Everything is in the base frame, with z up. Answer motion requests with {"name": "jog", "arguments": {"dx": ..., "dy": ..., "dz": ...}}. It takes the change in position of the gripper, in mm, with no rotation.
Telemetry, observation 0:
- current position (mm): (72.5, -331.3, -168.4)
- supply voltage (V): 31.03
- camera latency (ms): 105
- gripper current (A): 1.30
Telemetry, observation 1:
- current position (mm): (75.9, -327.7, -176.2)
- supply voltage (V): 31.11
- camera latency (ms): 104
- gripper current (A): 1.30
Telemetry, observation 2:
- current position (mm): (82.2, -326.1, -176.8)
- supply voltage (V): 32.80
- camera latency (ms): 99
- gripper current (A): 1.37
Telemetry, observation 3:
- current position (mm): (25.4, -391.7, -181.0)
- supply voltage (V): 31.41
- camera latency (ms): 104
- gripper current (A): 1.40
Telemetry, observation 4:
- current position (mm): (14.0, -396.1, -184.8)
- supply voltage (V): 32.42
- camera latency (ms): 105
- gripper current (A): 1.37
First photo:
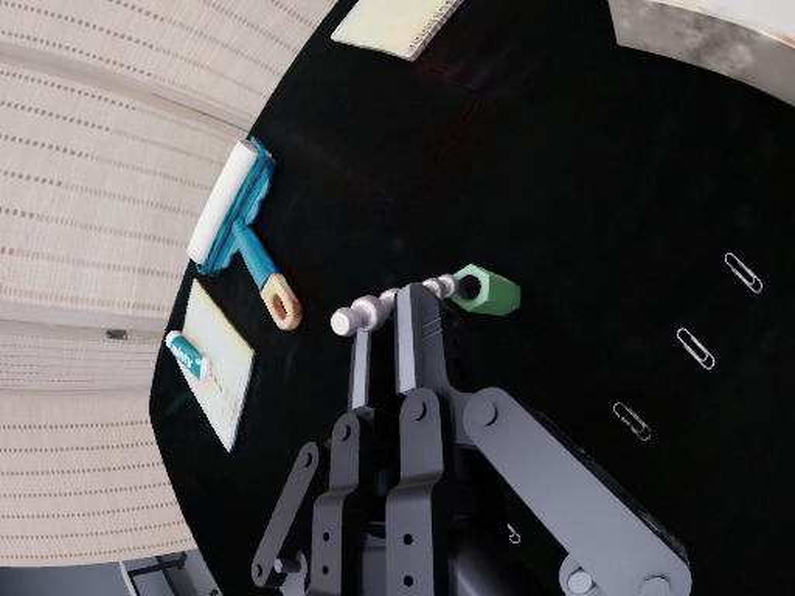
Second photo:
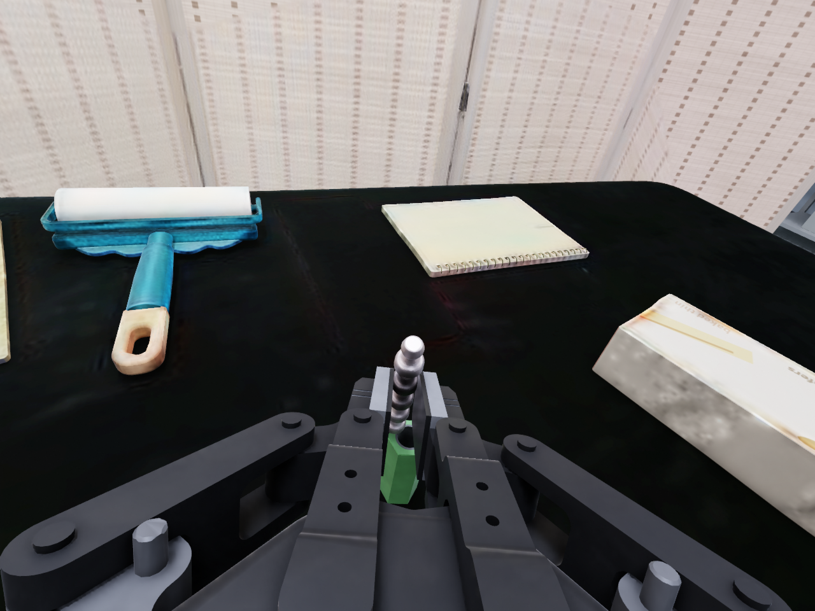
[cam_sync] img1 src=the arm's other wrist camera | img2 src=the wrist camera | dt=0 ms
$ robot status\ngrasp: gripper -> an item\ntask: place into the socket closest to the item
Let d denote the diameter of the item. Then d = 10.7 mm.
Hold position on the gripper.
{"name": "jog", "arguments": {"dx": 0.0, "dy": 0.0, "dz": 0.0}}
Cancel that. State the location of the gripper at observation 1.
(75.9, -327.7, -176.2)
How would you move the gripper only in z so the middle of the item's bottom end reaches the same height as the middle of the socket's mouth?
{"name": "jog", "arguments": {"dx": 0.0, "dy": 0.0, "dz": -3.5}}
